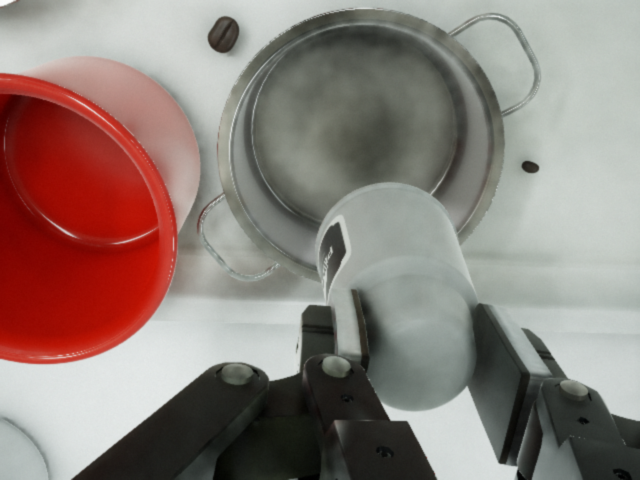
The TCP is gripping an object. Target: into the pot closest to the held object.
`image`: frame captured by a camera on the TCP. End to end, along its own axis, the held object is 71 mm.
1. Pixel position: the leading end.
(386, 249)
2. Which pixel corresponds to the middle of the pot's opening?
(360, 159)
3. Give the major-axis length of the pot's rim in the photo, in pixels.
264
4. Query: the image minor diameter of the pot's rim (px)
253
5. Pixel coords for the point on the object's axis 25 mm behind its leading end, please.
(395, 282)
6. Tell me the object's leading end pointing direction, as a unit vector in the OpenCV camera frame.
[-0.02, -0.38, 0.92]
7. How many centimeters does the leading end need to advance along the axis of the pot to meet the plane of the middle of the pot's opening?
1.97 cm
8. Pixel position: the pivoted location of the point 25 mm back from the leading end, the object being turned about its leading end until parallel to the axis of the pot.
(394, 283)
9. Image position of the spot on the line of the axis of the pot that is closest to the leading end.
(364, 176)
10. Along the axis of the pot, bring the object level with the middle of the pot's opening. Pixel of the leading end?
(380, 227)
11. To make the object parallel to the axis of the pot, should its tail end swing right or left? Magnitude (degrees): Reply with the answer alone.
0°
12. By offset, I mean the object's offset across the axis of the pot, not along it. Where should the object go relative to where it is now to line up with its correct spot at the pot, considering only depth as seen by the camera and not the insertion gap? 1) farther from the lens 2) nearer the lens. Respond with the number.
2
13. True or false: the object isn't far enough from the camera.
False
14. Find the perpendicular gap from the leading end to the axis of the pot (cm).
2.65
